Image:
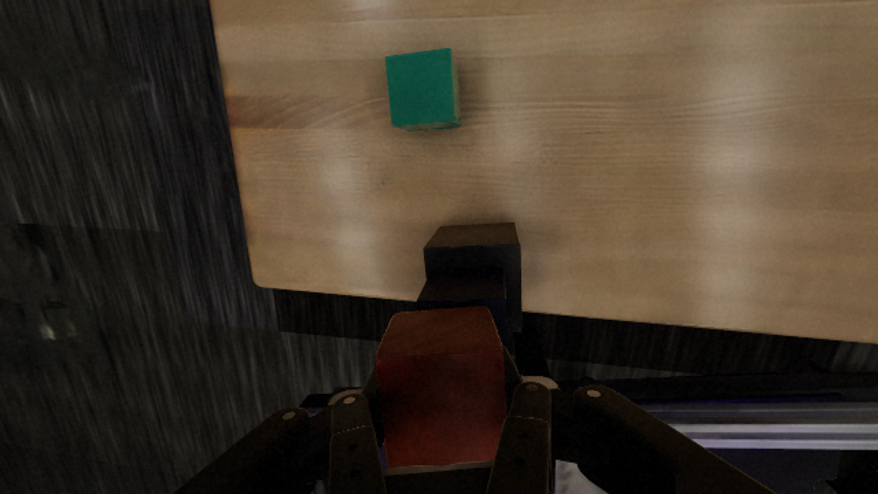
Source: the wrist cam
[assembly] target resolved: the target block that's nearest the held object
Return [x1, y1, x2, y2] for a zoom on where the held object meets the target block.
[330, 210, 560, 440]
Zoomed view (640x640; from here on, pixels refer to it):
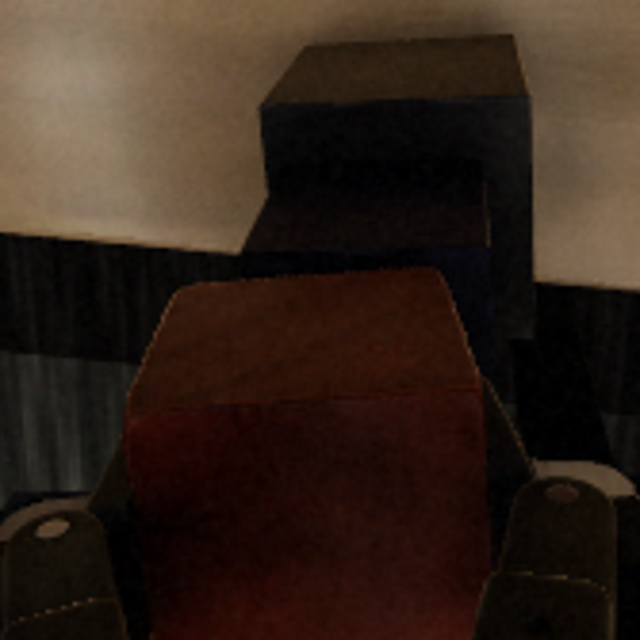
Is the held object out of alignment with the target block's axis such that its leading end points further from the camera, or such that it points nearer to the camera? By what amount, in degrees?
further, 9°
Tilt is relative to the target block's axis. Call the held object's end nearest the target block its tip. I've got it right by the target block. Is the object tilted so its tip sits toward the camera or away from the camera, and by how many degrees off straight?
Tip away from the camera, 9°
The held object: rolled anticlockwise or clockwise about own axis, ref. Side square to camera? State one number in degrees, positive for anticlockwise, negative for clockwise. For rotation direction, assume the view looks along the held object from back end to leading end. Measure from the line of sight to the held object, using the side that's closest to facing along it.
5
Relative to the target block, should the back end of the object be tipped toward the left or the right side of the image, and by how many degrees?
Toward the left side, 7 degrees
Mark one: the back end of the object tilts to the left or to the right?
right
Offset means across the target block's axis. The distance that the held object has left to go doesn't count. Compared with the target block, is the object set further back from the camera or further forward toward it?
Further back
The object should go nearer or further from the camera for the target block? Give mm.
Nearer, 4.5 mm.
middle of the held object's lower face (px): (318, 397)
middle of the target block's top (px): (369, 361)
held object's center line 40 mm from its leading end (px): (318, 524)
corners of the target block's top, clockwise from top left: (237, 250), (491, 249), (497, 469), (260, 460)
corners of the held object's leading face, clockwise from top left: (176, 282), (439, 263), (455, 509), (203, 525)
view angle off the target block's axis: 33°
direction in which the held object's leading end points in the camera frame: [0.02, -0.15, 0.99]
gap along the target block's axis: 9.1 mm
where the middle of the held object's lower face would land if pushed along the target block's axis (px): (325, 371)
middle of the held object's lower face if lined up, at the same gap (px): (364, 387)
